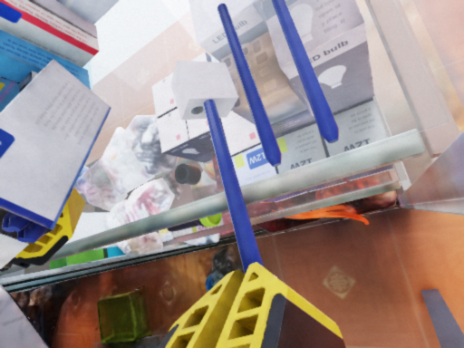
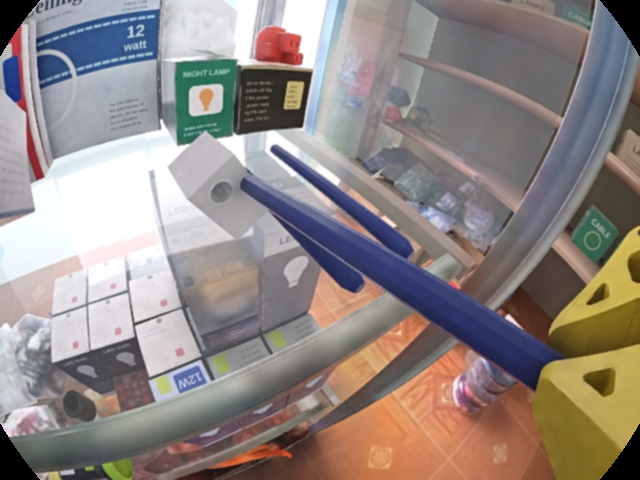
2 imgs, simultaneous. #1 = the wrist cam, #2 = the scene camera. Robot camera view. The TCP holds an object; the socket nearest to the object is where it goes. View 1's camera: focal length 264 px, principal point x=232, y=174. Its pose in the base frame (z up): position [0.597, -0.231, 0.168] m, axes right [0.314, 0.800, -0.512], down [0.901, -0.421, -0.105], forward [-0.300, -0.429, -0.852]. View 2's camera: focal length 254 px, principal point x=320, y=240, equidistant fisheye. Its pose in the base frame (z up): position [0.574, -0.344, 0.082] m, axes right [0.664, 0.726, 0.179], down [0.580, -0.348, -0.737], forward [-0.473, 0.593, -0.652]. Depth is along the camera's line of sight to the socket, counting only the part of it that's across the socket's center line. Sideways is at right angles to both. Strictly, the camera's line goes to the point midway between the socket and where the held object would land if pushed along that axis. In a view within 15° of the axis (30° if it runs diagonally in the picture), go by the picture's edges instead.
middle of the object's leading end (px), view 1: x=209, y=103
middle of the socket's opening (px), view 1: x=197, y=110
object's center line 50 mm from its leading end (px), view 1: x=226, y=167
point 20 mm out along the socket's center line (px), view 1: x=205, y=135
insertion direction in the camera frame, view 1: [-0.31, -0.90, 0.30]
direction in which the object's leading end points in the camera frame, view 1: [-0.24, -0.87, 0.43]
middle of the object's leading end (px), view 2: x=248, y=183
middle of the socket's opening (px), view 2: x=221, y=192
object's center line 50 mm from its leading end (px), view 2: x=343, y=242
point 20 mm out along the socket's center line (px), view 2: x=246, y=219
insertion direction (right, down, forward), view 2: [-0.66, -0.58, 0.47]
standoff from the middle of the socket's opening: 2.0 mm
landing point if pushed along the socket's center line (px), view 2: x=246, y=181
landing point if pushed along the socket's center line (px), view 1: x=208, y=101
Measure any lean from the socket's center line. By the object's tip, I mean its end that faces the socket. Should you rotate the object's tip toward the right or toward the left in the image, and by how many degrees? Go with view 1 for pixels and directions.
Toward the left, 3°
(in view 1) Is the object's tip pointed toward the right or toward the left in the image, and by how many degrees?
Toward the right, 3°
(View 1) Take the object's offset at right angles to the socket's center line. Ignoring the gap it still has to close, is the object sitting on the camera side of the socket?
Yes
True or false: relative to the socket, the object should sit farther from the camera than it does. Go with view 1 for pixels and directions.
True
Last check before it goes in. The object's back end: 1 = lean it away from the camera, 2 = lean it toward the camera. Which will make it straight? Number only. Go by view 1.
1
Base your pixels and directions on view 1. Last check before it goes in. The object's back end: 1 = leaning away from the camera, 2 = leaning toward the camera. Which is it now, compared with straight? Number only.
2
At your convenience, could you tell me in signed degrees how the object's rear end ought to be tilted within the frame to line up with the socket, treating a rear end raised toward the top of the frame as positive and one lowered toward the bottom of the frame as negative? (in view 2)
-6°
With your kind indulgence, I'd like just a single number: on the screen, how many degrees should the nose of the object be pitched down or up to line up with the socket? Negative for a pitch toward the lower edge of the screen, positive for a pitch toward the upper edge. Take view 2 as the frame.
+6°
